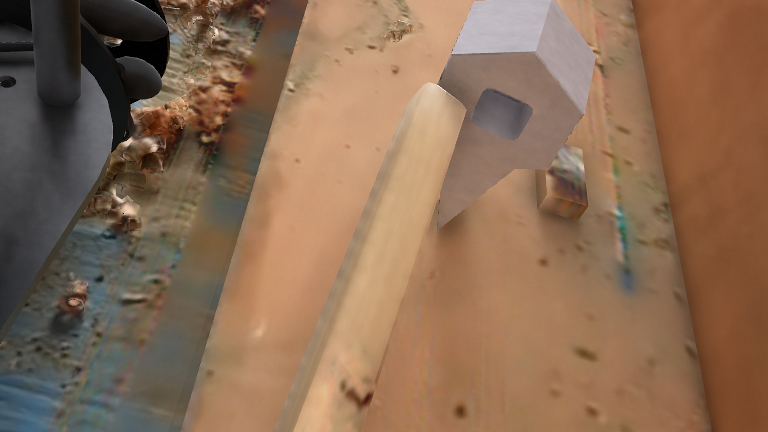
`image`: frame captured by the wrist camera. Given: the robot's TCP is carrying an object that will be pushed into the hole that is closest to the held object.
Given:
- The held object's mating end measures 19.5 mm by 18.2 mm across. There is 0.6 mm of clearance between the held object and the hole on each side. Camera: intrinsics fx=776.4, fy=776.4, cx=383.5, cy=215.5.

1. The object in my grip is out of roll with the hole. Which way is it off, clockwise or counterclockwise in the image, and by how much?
Clockwise, by 15.8°.

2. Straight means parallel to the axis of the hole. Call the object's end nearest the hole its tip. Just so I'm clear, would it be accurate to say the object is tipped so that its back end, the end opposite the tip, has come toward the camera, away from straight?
Yes

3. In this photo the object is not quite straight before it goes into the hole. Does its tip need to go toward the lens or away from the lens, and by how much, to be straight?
Toward the lens, 4.4°

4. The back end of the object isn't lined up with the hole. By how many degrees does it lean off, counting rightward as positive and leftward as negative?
+2.1°

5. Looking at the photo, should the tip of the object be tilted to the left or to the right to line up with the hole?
To the right.

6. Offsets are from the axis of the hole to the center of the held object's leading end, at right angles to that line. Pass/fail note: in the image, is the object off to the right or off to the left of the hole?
Off to the left
